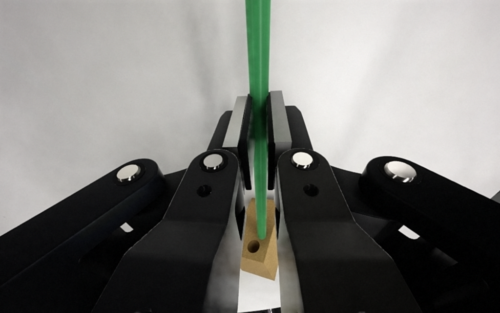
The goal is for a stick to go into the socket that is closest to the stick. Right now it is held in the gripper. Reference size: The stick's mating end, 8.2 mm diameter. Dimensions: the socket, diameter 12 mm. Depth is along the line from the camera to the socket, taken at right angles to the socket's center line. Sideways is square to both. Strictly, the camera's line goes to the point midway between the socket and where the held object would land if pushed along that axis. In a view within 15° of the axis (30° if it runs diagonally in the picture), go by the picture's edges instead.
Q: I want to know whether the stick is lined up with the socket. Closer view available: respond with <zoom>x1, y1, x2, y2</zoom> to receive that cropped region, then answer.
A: <zoom>230, 190, 330, 290</zoom>
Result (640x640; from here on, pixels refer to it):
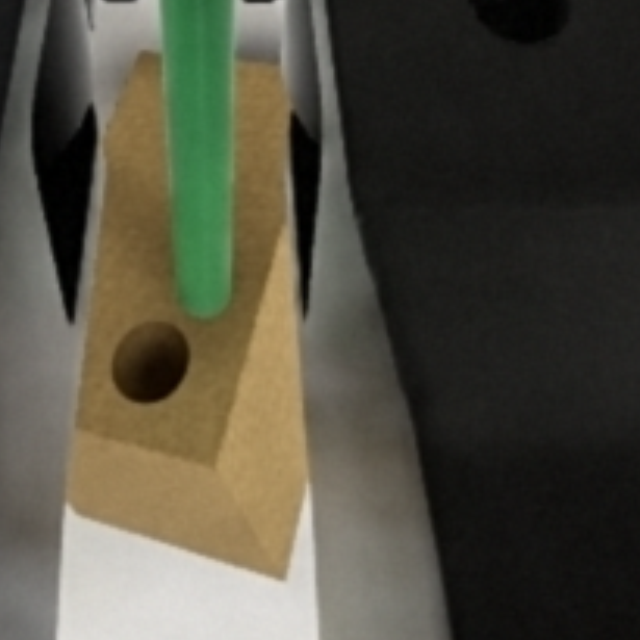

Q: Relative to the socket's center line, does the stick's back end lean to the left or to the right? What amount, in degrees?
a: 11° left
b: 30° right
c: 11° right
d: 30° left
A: c

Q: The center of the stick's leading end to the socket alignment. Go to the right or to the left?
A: left

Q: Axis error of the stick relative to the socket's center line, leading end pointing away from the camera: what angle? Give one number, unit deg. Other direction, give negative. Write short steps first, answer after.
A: Leading end at (203, 289)
50 mm back along its center line: (201, 98)
If it were straight, that would be at (91, 72)
The difference has a component of 67.7 px nearer to the camera
At about 6.47 px/mm, that's 67.7 / 6.47 = 10.5 mm
Its back end leans asin(10.5 / 50) = 12° that way, so its leading end points further from the camera
Final answer: 12

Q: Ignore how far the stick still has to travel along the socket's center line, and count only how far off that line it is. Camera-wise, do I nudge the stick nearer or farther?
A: nearer
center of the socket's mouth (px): (150, 361)
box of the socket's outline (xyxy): [111, 320, 189, 404]
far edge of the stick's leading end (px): (190, 265)
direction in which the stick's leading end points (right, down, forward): [0.05, 0.74, 0.67]
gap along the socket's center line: 4.6 mm
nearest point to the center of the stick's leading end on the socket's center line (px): (140, 345)
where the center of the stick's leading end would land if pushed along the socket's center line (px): (211, 305)
